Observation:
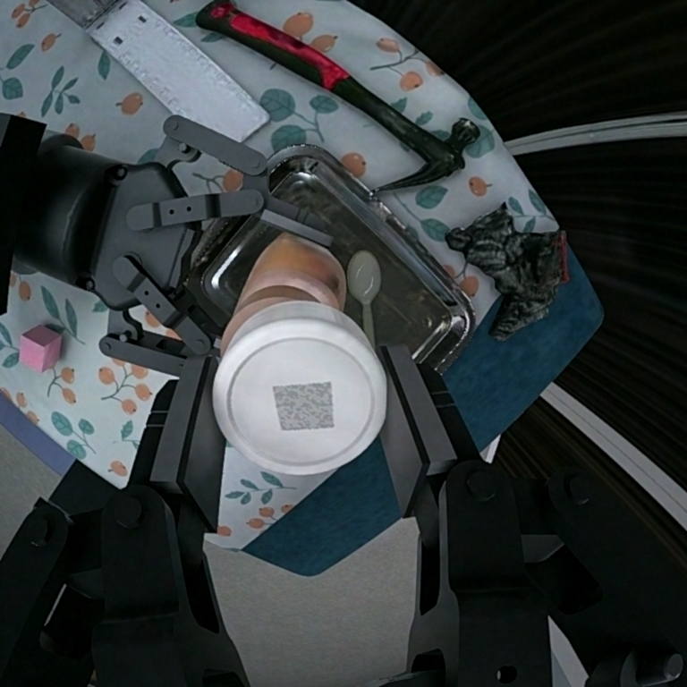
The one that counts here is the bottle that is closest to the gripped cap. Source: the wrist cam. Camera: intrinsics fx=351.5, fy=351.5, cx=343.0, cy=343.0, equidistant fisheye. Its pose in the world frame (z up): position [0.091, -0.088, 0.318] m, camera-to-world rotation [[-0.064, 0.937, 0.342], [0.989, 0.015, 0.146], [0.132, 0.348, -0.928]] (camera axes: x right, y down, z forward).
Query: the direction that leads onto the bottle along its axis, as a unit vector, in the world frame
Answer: [0.00, 0.00, -1.00]
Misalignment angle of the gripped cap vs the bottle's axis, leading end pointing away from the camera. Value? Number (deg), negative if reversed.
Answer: 1.2
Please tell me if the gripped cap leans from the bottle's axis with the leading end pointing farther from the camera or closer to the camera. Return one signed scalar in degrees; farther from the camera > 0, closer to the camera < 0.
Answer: 1.2
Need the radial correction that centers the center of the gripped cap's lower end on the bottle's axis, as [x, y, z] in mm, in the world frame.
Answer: [-0.1, -5.7, 0.0]
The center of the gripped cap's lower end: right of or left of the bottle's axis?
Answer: Right
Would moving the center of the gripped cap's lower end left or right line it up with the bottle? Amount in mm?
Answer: Left, 5.8 mm
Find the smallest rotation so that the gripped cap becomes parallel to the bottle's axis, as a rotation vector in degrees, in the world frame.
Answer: [0, 1, 0]
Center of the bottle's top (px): (280, 356)
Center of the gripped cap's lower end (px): (299, 375)
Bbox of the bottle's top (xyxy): [220, 297, 339, 408]
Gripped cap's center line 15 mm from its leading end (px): (300, 402)
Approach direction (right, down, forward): [-0.13, -0.35, 0.93]
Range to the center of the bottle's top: 10.7 cm
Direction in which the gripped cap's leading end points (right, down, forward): [-0.13, -0.33, 0.94]
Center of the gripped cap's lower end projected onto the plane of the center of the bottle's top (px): (299, 357)
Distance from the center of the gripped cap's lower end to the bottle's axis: 5.8 mm
